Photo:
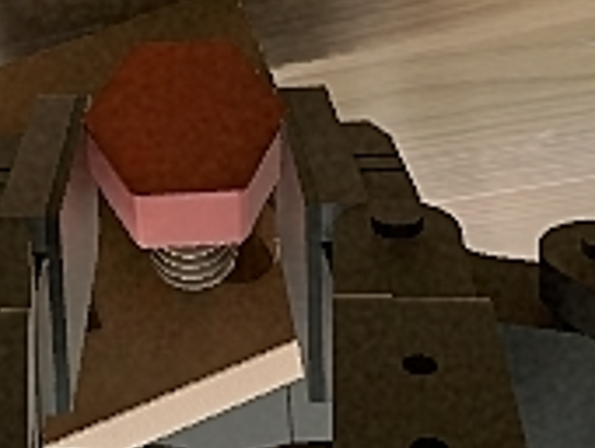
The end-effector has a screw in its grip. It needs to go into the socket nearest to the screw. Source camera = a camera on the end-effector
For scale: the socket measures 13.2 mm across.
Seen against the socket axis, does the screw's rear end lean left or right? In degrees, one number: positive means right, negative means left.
-1.9
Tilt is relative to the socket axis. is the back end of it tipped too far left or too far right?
left
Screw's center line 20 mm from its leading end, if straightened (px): [193, 212]
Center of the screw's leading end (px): [193, 250]
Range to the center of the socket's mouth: 18.1 cm
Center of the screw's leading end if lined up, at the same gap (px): [238, 229]
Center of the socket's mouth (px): [237, 236]
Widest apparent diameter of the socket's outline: 93 px
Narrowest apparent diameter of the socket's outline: 90 px
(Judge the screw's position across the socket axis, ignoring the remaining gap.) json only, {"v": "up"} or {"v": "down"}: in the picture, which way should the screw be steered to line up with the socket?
{"v": "up"}
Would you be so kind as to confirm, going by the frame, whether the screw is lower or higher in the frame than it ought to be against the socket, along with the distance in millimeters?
Lower, 2.9 mm
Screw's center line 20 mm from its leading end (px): [188, 174]
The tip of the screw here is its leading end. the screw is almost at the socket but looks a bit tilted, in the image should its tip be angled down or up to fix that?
its tip should be angled up.
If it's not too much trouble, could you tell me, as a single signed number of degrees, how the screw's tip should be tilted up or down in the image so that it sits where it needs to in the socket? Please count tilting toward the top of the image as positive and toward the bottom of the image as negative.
+14.8°
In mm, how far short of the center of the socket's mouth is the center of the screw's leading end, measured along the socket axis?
Can't tell exactly when looking along the axis: roughly 0 to 14 mm. A look from the side would settle it.
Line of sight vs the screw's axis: 28.1°
